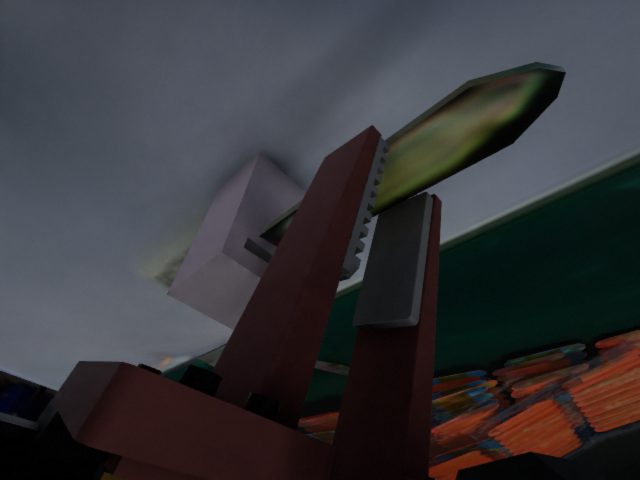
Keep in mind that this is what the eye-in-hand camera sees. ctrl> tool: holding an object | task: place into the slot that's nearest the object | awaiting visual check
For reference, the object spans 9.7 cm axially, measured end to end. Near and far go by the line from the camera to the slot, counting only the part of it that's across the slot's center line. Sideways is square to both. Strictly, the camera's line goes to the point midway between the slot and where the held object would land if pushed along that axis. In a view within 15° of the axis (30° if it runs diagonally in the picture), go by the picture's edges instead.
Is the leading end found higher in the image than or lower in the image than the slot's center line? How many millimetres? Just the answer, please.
higher, 1 mm
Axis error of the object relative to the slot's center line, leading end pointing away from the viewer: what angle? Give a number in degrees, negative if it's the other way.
10
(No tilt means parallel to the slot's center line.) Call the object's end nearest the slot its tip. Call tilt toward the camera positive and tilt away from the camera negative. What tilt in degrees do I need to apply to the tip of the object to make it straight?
+10°
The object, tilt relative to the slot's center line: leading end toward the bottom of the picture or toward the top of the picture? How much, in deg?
up, 2 deg
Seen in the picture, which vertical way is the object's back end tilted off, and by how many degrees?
Down, 2°
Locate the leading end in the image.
[278, 244]
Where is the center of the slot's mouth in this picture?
[265, 256]
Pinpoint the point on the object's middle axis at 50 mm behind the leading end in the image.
[381, 180]
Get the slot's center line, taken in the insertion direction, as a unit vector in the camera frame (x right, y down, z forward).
[-0.73, 0.48, 0.48]
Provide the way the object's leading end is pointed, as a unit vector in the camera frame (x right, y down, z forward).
[-0.68, 0.39, 0.62]
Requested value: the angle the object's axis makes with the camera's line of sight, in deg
45 deg
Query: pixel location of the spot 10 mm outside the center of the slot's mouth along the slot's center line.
[281, 244]
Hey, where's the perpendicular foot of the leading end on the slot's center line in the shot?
[279, 246]
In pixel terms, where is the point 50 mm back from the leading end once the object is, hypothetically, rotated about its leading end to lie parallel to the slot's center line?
[385, 169]
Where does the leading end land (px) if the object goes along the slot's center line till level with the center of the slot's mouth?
[264, 254]
